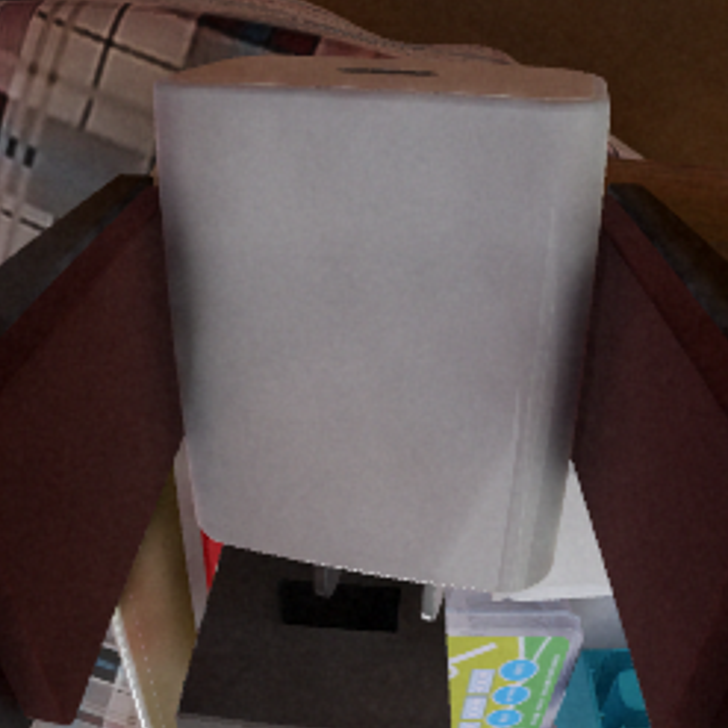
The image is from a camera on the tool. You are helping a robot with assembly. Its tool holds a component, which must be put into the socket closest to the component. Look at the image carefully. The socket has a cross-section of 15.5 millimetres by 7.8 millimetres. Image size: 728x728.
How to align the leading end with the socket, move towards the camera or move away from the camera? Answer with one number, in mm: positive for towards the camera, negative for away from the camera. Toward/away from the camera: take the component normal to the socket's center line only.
-2

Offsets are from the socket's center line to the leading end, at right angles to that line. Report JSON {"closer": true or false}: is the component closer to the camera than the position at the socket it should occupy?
{"closer": true}

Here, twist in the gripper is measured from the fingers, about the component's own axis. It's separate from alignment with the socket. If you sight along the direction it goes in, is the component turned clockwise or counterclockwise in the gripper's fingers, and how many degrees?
Clockwise, 15 degrees

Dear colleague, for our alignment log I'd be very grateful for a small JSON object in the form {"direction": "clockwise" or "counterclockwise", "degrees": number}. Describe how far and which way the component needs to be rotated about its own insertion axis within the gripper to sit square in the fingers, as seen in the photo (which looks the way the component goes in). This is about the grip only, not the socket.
{"direction": "counterclockwise", "degrees": 15}

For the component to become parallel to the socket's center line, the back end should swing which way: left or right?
Right

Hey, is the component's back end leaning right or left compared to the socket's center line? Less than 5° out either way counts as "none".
none

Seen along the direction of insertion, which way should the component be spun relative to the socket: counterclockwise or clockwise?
It should be spun counterclockwise.

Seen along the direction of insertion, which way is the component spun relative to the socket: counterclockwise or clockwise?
It's spun clockwise.

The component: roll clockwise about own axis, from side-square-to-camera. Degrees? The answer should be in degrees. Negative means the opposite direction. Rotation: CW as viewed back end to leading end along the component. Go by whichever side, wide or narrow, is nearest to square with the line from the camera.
16
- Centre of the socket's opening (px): [336, 605]
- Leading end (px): [379, 602]
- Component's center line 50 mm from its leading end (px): [382, 190]
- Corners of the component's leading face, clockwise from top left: [330, 575], [443, 597], [433, 629], [315, 604]
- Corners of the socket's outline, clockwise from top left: [277, 578], [400, 587], [400, 632], [269, 622]
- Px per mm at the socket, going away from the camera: 5.8
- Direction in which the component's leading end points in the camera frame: [-0.02, 0.95, 0.31]
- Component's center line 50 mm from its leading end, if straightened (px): [413, 193]
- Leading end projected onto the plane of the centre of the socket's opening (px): [378, 619]
